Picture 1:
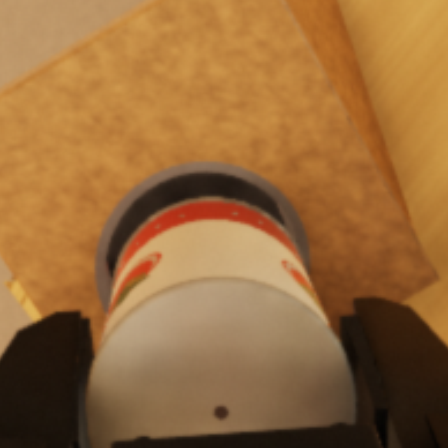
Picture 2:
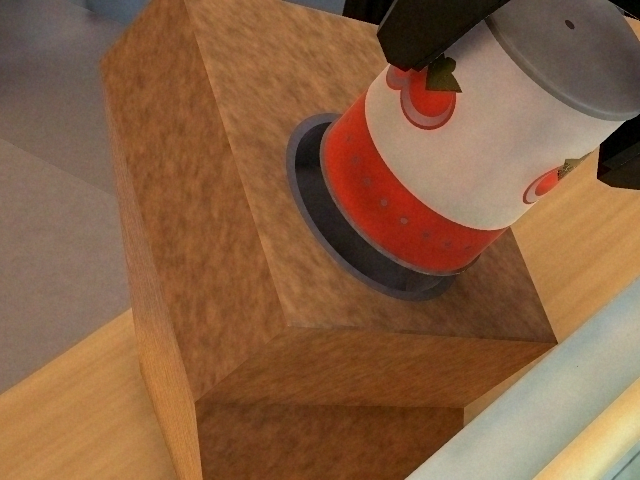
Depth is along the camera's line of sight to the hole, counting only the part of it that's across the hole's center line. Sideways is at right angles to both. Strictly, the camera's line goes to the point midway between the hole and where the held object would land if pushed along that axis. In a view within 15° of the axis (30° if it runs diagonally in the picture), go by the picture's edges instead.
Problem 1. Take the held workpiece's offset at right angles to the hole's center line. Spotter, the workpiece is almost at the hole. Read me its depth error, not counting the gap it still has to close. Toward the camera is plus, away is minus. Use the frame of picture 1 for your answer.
-3.2 mm
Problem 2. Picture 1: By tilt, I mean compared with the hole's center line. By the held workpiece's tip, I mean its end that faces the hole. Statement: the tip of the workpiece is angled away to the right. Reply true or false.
true
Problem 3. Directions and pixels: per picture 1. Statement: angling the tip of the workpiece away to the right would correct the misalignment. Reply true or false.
false
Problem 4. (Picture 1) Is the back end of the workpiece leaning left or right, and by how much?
Left, 4°
